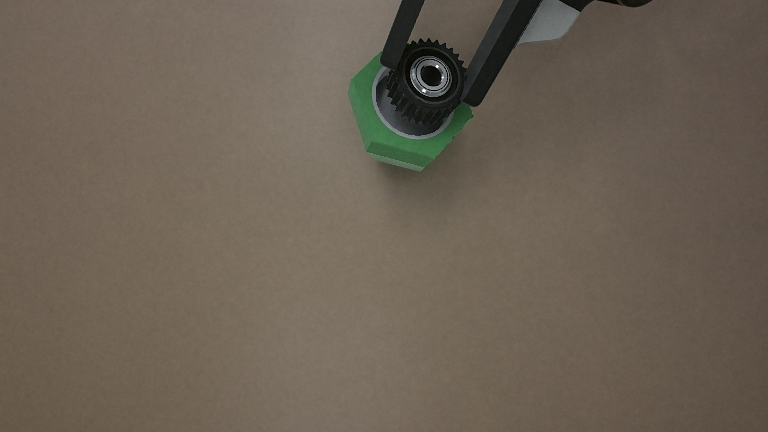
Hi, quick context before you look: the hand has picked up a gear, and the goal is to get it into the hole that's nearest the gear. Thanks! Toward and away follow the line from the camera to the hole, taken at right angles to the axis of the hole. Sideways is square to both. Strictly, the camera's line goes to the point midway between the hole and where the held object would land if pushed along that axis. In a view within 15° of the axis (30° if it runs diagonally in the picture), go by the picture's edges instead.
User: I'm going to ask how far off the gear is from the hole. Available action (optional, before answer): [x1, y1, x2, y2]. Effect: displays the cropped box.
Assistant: [340, 10, 510, 180]
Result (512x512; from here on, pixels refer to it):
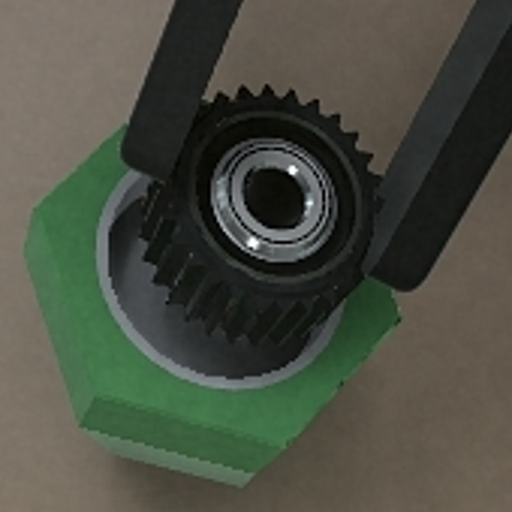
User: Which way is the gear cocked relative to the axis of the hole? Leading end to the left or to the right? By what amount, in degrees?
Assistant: 0 deg
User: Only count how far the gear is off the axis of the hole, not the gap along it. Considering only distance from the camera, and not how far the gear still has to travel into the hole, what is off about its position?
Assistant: It is too far from the camera
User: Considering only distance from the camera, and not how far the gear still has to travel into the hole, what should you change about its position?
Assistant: Move it closer to the camera
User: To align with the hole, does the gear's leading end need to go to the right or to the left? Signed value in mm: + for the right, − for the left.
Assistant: -0.9
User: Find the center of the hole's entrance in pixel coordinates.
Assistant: (224, 263)
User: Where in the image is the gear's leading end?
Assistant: (245, 243)
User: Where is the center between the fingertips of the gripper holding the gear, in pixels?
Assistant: (267, 210)
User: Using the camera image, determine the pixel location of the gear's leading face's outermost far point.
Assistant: (298, 161)
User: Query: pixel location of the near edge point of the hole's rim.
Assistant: (164, 356)
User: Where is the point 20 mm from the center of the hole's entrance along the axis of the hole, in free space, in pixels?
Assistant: (276, 182)
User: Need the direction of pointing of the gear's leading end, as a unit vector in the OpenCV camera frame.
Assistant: [-0.21, 0.13, 0.97]
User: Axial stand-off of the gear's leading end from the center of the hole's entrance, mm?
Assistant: 2.2 mm
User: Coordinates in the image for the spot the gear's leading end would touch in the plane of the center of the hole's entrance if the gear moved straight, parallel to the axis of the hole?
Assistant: (240, 251)
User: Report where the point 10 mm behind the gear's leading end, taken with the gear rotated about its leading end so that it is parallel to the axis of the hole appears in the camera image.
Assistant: (271, 204)
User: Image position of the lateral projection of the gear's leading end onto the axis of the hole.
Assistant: (229, 255)
